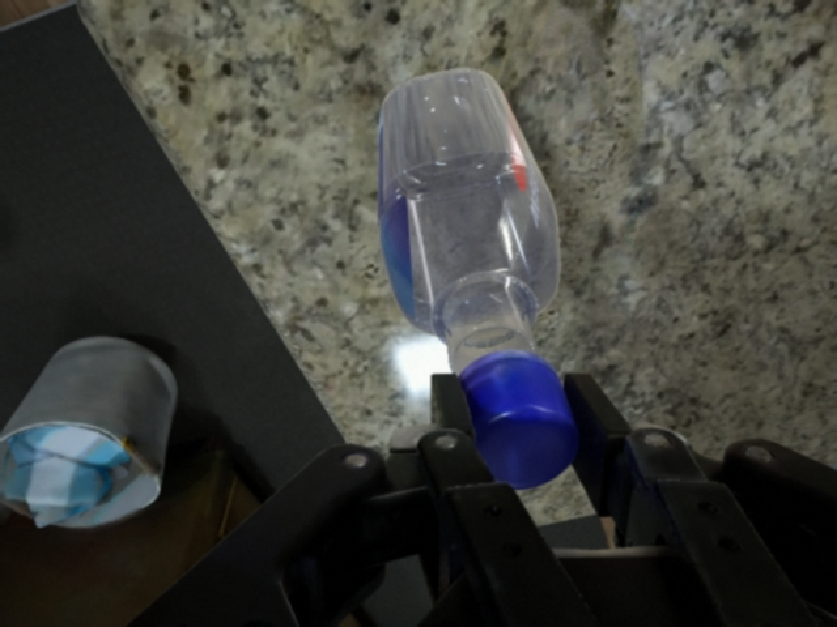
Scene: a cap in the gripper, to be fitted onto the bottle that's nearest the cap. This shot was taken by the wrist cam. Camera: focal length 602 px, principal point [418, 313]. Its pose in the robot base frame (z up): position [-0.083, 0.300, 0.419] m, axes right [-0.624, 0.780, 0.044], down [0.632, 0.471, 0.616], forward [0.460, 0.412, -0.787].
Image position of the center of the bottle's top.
[492, 358]
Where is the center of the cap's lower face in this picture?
[506, 393]
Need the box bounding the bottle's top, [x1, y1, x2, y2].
[448, 323, 536, 389]
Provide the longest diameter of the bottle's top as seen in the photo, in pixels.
89 px
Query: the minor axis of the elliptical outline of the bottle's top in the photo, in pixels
64 px
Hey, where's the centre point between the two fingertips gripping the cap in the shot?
[506, 404]
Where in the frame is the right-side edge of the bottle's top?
[537, 349]
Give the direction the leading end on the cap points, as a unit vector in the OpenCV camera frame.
[-0.04, -0.53, 0.84]
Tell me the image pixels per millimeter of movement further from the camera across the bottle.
2.6
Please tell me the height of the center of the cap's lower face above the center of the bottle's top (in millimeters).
8 mm
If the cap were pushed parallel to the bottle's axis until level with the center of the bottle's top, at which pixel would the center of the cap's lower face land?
[501, 373]
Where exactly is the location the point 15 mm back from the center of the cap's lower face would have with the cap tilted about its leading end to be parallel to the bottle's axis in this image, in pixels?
[515, 434]
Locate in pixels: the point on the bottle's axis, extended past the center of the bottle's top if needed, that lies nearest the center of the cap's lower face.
[496, 377]
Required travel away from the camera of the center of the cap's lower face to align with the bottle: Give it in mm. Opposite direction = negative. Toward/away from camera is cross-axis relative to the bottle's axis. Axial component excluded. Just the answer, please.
-7
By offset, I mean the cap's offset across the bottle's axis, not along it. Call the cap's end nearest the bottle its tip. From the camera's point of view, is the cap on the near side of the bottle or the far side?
The far side.
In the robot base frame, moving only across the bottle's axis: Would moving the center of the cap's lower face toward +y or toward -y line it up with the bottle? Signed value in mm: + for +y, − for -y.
-6
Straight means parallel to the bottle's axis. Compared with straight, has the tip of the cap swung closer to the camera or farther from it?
farther
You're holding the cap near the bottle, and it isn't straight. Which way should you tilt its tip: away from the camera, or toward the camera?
toward
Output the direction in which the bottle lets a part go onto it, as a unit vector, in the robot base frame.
[0.00, 0.00, -1.00]
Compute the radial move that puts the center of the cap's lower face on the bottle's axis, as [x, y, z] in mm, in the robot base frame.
[-3.0, -6.4, 0.0]
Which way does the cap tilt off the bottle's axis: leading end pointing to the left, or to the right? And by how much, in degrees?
left, 1°
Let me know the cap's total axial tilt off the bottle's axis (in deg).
6°
